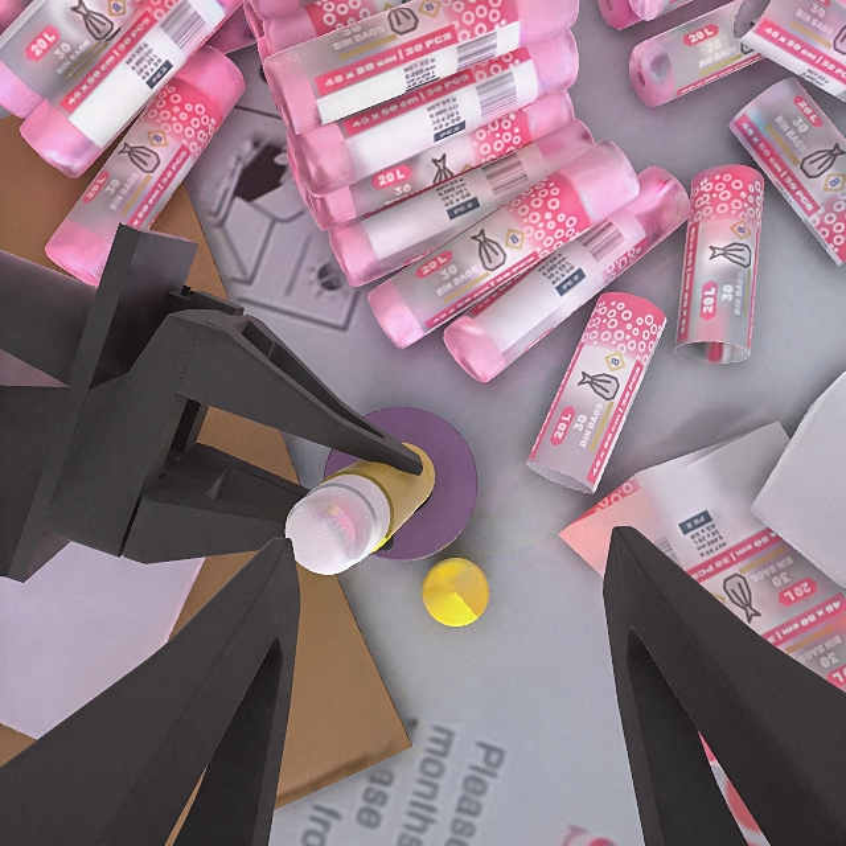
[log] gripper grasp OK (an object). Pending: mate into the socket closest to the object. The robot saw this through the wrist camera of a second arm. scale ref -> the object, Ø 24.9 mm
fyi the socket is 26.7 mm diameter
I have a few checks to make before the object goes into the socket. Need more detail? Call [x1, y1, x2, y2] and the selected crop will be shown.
[250, 330, 500, 580]
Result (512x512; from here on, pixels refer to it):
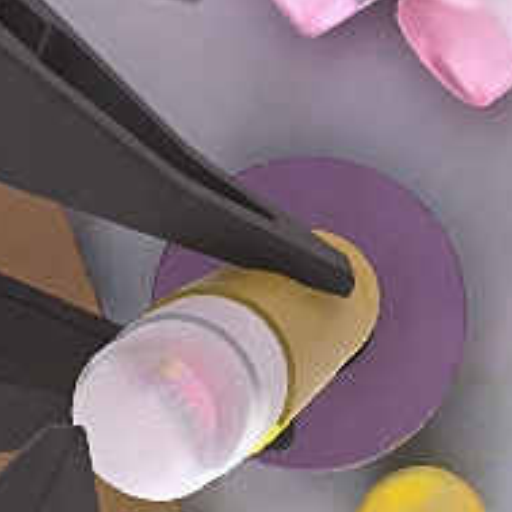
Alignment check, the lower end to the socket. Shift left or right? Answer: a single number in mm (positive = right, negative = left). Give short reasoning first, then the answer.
Lower end at (313, 296), socket at (307, 310)
Gap along the axis ≈ 18.5 mm
Pushed straight in, it lands at (318, 307)
Its miss has a component of 10.5 px right
Scale that way ≈ 5.13 px/mm
Offset = 10.5 / 5.13 = 2.0 mm
Answer: -2.0
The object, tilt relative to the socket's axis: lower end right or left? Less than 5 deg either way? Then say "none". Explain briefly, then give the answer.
Lower end at (313, 296)
50 mm back along its center line: (241, 350)
If it were straight, that would be at (294, 257)
The difference has a component of 53.5 px left
At about 6.66 px/mm, that's 53.5 / 6.66 = 8.0 mm
Its tail end leans asin(8.0 / 50) = 9° that way, so its lower end points right
Answer: right
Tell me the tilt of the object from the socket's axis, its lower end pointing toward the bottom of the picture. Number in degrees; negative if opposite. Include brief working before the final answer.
Lower end at (313, 296)
50 mm back along its center line: (241, 350)
If it were straight, that would be at (294, 257)
The difference has a component of 90.7 px toward the bottom of the picture
At about 6.65 px/mm, that's 90.7 / 6.65 = 13.6 mm
Its tail end leans asin(13.6 / 50) = 16° that way, so its lower end points toward the top of the picture
Answer: -16
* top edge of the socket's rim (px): (308, 242)
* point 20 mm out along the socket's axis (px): (301, 298)
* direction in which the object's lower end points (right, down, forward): [0.19, -0.09, 0.98]
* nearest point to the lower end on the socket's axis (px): (302, 299)
